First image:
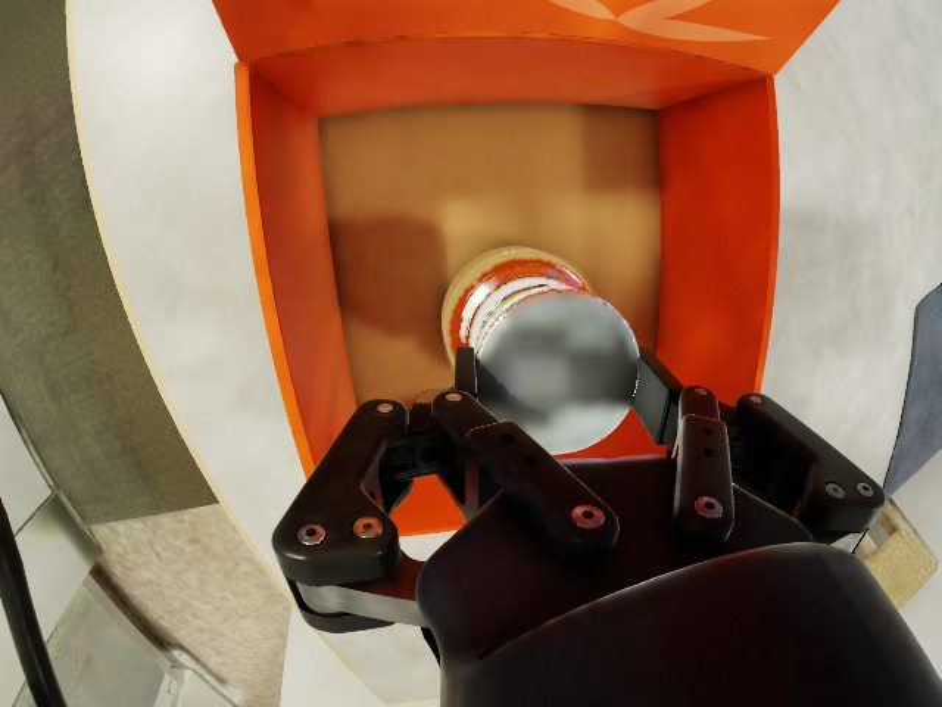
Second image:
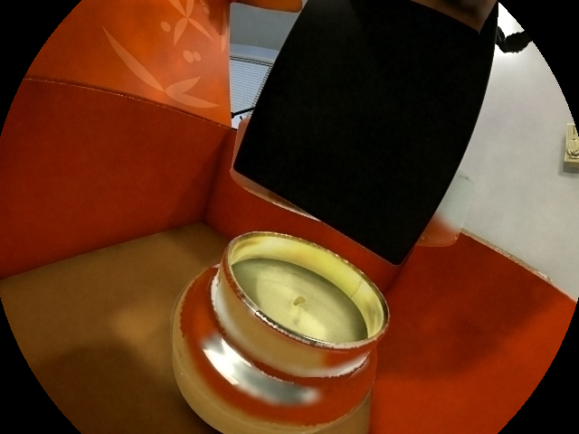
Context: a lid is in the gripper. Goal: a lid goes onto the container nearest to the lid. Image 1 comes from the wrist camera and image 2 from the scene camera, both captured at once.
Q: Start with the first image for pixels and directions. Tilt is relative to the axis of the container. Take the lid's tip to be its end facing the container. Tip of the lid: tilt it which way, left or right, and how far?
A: 8° to the left
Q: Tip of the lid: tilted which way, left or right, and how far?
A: 8° to the right
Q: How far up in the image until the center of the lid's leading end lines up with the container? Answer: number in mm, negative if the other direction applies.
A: -2
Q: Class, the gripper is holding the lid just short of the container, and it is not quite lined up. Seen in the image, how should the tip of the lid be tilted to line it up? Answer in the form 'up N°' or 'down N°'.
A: up 8°
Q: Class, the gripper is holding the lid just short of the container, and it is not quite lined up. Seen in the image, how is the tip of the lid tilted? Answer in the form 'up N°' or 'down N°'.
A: down 8°
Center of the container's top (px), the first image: (539, 348)
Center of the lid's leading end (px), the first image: (554, 367)
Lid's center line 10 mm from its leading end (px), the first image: (559, 373)
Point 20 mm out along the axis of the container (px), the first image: (553, 364)
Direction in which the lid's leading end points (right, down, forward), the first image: [0.00, -0.19, 0.98]
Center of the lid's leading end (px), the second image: (347, 192)
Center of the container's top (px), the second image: (314, 274)
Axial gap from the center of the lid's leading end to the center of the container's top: 28 mm
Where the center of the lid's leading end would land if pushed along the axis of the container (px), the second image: (307, 274)
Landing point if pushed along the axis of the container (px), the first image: (535, 345)
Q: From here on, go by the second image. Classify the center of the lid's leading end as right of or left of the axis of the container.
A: Left
